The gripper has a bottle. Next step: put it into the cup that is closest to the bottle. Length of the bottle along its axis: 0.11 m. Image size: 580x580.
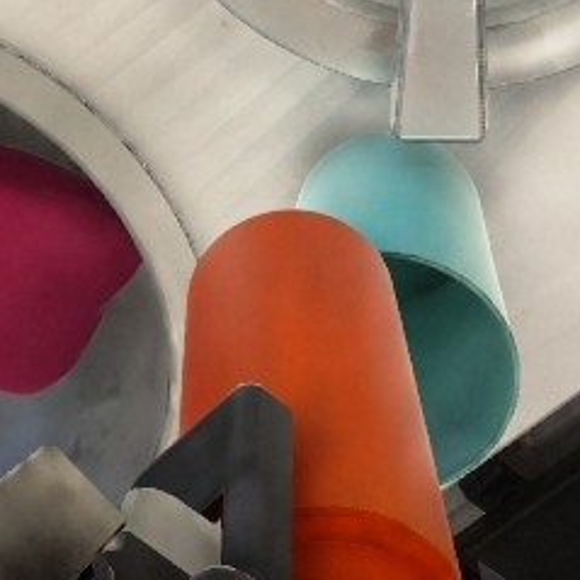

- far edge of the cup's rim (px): (367, 490)
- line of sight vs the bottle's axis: 27°
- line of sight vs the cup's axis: 30°
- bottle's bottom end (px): (290, 300)
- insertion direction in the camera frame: [0.07, -0.33, 0.94]
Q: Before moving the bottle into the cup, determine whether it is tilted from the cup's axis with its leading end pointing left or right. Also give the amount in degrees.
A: left, 7°
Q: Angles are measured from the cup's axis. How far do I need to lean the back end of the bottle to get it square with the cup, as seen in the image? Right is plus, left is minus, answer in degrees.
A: -7°
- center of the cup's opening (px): (380, 378)
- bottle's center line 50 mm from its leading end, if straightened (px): (260, 473)
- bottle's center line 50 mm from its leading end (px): (305, 474)
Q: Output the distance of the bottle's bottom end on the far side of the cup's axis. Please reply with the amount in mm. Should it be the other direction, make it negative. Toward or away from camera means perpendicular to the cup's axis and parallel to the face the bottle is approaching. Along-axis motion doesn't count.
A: -15.8
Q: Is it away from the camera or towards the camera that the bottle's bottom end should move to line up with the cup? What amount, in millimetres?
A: away, 15.8 mm
